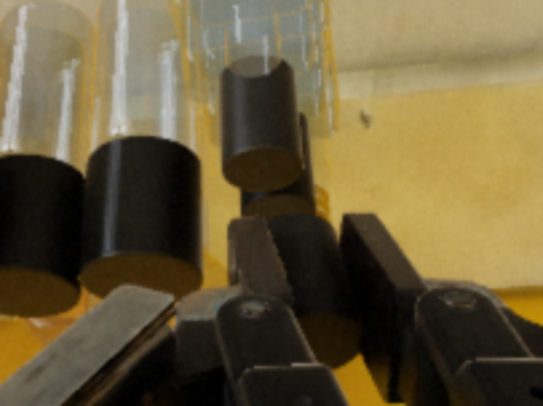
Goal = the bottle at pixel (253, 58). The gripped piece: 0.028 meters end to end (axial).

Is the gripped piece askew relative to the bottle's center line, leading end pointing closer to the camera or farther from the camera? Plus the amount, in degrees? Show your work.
If it were straight, the gripped piece would be seen about 62° from end-on
It's seen about 46° from end-on
Its back end leans 62 - 46 = 16° closer to the camera, so its leading end points farther from the camera
Answer: farther, 16 degrees
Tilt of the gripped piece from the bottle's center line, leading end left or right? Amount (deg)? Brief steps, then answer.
Leading end at (292, 245)
20 mm back along its center line: (308, 316)
If it were straight, that would be at (299, 331)
The difference has a component of 9.8 px right
At about 5.07 px/mm, that's 9.8 / 5.07 = 1.9 mm
Its back end leans asin(1.9 / 20) = 5° that way, so its leading end points left
Answer: left, 5 degrees
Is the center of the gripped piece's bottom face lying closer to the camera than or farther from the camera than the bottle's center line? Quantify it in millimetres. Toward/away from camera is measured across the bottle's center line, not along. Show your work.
Leading end at (292, 245), bottle at (253, 58)
Gap along the axis ≈ 38.1 mm
Pushed straight on, it lands at (281, 105)
Its miss has a component of 49.1 px farther from the camera
Scale that way ≈ 2.76 px/mm
Offset = 49.1 / 2.76 = 17.8 mm
Answer: farther, 17.8 mm
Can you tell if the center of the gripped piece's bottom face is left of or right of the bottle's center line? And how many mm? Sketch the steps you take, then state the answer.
Leading end at (292, 245), bottle at (253, 58)
Gap along the axis ≈ 38.1 mm
Pushed straight on, it lands at (281, 105)
Its miss has a component of 24.6 px right
Scale that way ≈ 4.39 px/mm
Offset = 24.6 / 4.39 = 5.6 mm
Answer: right, 5.6 mm
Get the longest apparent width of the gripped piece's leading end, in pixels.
90 px
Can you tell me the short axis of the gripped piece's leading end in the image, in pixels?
61 px
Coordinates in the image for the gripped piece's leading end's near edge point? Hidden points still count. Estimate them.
(289, 213)
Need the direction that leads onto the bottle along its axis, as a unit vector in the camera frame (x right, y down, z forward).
[0.03, -0.86, 0.51]
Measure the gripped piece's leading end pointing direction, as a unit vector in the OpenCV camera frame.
[-0.01, -0.68, 0.74]
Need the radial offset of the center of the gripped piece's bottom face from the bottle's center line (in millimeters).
18.7 mm
